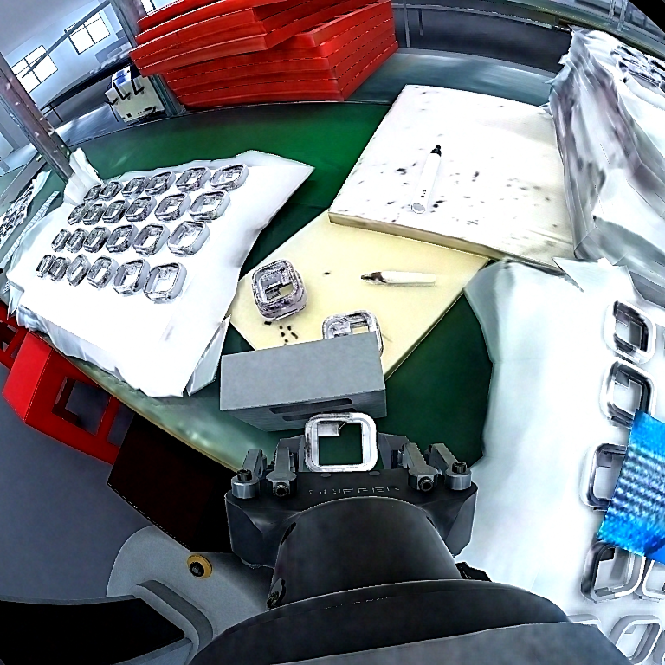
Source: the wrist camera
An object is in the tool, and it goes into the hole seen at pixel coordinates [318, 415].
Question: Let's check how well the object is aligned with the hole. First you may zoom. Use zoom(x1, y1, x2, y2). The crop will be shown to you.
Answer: zoom(230, 340, 420, 530)
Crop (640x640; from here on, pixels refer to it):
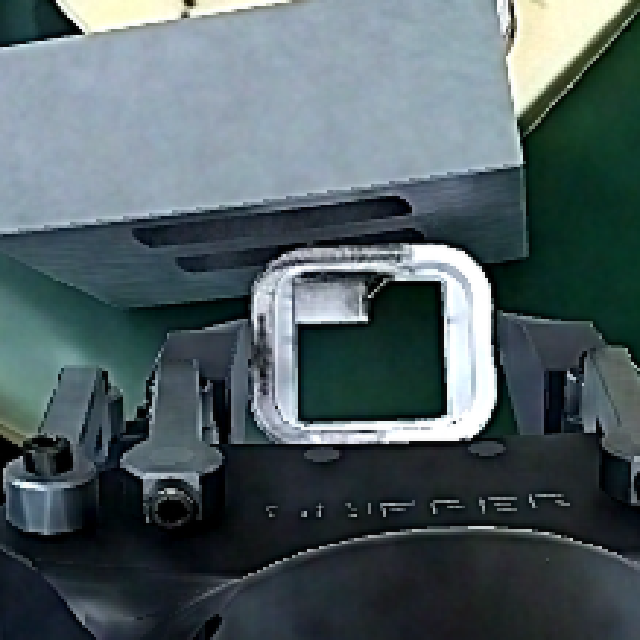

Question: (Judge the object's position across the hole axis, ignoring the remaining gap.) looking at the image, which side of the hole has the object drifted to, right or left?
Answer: right

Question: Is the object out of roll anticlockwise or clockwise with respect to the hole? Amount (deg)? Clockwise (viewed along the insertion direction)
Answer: clockwise, 11 degrees

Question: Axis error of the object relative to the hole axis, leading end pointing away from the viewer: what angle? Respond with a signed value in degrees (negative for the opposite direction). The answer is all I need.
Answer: -2

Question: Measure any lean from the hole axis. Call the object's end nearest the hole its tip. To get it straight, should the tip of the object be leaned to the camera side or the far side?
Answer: Lean it 2° to the far side.

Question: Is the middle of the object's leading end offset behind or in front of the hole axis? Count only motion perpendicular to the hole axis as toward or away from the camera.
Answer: in front

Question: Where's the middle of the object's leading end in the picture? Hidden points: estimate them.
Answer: [369, 245]

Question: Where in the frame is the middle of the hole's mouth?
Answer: [298, 252]

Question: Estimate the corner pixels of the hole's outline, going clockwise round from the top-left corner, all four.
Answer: [166, 258], [420, 226], [427, 243], [189, 273]

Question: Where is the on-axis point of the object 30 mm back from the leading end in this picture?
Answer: [373, 388]

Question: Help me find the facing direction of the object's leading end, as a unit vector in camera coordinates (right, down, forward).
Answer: [-0.02, -0.91, 0.41]

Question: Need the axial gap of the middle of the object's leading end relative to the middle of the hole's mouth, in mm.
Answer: 2.7 mm

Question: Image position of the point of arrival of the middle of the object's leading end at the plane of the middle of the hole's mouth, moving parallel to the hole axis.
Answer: [367, 232]

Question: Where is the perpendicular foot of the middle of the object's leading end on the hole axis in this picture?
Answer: [299, 264]

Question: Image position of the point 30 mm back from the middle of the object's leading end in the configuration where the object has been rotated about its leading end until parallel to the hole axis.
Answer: [385, 387]

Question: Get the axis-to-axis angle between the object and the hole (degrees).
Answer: 5 degrees
